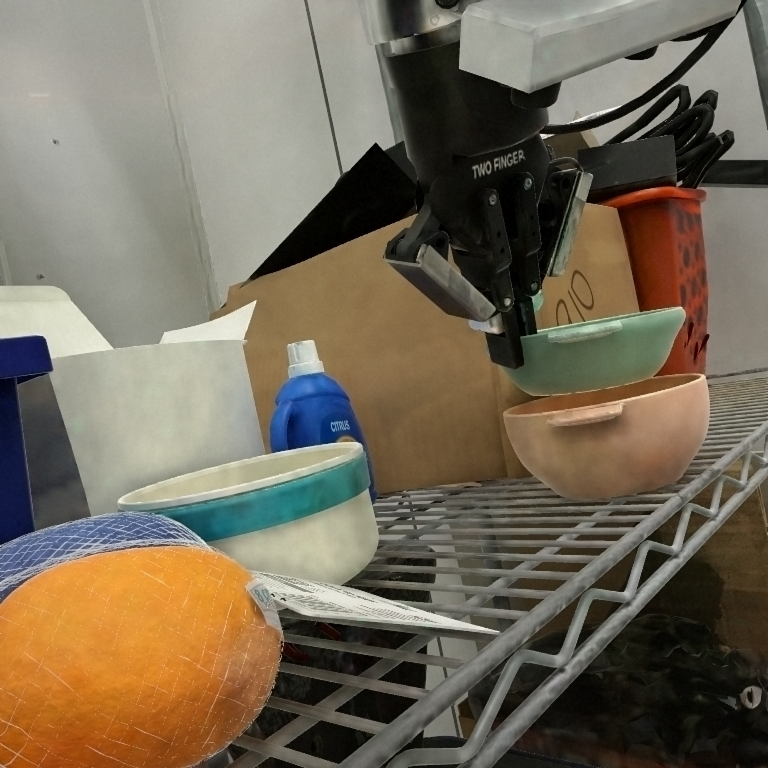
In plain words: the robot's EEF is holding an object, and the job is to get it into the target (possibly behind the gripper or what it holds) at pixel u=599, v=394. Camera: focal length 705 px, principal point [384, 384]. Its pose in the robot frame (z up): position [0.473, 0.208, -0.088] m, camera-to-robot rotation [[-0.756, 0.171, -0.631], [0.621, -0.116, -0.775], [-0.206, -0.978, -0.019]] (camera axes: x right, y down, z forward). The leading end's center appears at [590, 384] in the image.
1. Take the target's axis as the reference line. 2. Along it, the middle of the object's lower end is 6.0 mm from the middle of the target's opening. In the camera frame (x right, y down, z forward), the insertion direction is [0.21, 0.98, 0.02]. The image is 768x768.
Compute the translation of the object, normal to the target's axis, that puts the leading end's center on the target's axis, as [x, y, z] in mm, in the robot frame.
[7.1, 9.7, 0.0]
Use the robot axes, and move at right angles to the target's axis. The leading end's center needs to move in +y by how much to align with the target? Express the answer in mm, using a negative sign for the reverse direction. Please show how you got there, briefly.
Move right ≈ 3.9 mm, along [-0.57, 0.82, 0.00]
Move away from the camera ≈ -11.3 mm, along [-0.82, -0.57, 0.00]
y: 3.9 × 0.82 + -11.3 × -0.57 = 9.6 mm
=> 9.6
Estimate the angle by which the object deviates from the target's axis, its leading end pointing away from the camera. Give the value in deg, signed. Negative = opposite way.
2
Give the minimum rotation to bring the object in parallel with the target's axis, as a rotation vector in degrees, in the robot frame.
[3, 0, 0]
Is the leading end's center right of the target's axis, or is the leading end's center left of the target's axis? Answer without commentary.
Left
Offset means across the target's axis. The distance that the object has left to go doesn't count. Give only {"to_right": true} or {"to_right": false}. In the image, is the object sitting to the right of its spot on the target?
{"to_right": false}
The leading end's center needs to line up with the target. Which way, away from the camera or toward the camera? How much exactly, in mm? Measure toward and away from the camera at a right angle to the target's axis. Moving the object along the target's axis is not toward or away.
Unclear from this view: probably between 20.0 mm toward and 8.0 mm away. I'd look again from closer, or from another side.
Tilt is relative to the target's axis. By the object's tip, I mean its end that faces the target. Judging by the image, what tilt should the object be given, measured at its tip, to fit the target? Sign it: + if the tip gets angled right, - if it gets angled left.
2°
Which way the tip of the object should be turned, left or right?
It should be turned to the right.
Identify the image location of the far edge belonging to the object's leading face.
[589, 378]
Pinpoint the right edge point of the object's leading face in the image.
[657, 374]
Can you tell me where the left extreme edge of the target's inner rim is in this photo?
[505, 411]
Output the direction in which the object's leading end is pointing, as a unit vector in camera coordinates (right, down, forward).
[0.18, 0.98, 0.05]
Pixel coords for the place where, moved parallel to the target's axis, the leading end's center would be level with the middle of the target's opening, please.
[592, 393]
